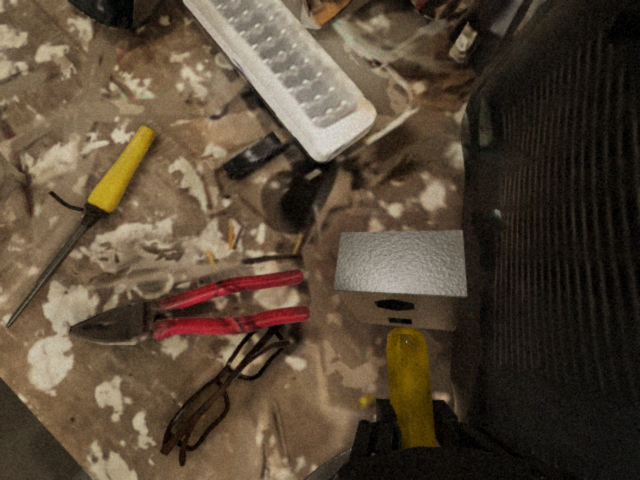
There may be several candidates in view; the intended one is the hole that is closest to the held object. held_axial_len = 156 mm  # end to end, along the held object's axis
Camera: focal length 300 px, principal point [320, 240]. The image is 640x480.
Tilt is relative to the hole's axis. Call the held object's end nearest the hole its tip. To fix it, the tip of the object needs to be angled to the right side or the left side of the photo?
It needs to be angled to the right side.

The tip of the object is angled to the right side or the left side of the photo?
It is angled to the left side.

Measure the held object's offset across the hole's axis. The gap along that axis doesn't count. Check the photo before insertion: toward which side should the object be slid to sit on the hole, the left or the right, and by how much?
The left, 7.4 mm

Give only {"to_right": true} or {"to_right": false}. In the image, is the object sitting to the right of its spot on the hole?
{"to_right": true}

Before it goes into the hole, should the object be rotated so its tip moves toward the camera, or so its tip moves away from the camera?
It should be rotated so its tip moves away from the camera.

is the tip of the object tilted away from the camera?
no

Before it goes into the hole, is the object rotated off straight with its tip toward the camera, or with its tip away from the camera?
It's rotated with its tip toward the camera.
